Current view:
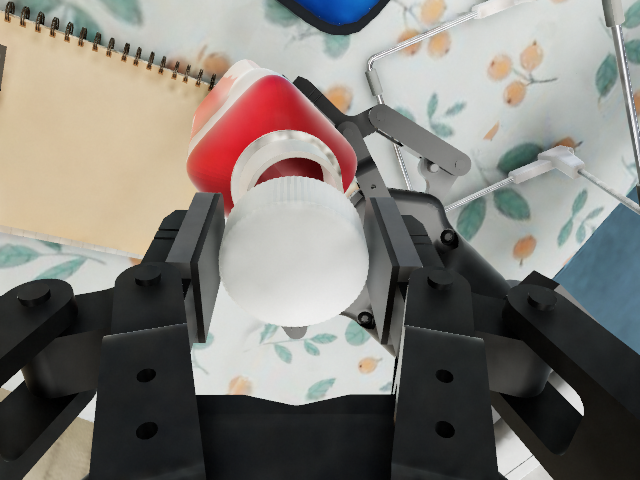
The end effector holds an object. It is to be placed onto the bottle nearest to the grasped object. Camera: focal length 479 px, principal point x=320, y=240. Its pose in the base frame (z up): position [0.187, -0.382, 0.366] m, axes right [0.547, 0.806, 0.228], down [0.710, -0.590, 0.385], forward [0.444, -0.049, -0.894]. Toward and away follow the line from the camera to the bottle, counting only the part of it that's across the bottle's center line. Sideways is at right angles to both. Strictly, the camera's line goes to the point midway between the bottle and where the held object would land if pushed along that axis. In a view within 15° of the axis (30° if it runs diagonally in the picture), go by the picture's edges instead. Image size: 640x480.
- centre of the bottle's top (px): x=295, y=201
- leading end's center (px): x=294, y=239
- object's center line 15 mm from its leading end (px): x=294, y=267
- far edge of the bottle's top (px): x=316, y=241
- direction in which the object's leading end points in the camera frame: [-0.04, -0.51, 0.86]
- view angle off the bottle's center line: 21.1°
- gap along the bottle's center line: 19.5 mm
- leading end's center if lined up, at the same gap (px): x=308, y=222
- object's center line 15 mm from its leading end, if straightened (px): x=304, y=260
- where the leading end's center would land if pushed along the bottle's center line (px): x=283, y=216

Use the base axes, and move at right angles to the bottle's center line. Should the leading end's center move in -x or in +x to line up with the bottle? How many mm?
-x, 1.9 mm

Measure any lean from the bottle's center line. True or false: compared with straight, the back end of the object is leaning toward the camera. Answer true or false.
false

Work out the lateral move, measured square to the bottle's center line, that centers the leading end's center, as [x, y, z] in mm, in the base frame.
[-1.9, 6.3, 0.0]

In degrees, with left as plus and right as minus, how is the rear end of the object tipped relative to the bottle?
+12.7°

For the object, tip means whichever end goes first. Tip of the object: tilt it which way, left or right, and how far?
12.7° to the left

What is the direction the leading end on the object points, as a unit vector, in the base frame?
[0.00, 0.22, -0.97]

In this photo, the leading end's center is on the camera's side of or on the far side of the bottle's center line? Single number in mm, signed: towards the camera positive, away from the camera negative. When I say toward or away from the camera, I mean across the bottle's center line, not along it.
-2.9

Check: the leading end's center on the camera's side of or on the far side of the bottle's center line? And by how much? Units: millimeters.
far side, 2.9 mm
